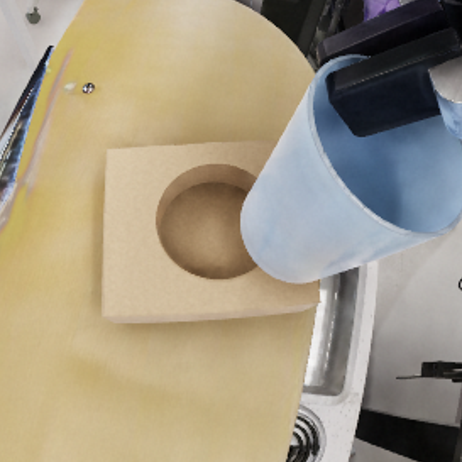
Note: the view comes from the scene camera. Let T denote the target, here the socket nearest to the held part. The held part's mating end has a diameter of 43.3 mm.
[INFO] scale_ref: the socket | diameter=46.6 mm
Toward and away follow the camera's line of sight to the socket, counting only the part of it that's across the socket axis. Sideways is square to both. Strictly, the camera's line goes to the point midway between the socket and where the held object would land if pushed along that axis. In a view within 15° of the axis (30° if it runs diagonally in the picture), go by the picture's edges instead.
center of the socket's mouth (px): (217, 218)
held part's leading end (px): (293, 227)
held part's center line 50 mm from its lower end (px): (367, 165)
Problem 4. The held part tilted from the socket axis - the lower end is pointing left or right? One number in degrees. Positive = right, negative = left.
-9.1
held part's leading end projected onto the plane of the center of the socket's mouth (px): (290, 231)
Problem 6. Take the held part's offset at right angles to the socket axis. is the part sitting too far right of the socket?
yes
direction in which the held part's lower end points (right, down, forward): [-0.12, 0.42, 0.90]
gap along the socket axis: 4.0 mm
